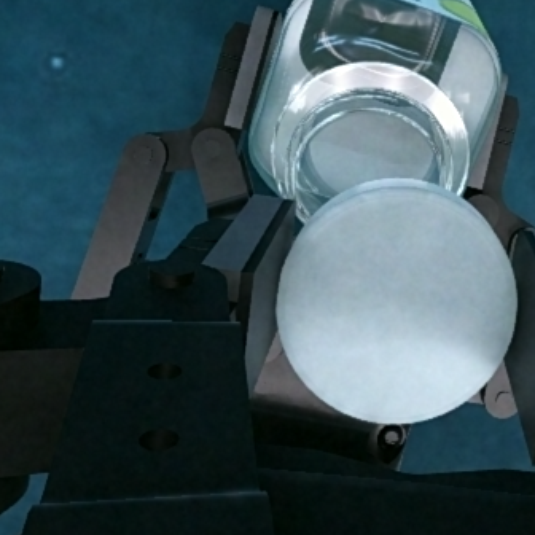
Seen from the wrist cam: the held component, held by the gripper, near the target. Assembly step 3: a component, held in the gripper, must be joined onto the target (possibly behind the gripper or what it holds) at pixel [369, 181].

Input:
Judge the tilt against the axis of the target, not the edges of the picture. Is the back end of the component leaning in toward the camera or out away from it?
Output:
toward

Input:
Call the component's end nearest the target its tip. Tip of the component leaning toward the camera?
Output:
No

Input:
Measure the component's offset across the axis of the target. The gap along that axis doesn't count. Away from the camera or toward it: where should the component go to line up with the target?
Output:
Toward it

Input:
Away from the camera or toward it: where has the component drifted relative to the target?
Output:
Away from it

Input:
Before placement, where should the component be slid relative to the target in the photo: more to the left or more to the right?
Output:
It should be slid more to the left.

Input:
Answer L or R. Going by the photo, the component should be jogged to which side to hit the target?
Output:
L

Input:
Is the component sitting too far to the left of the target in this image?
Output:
No
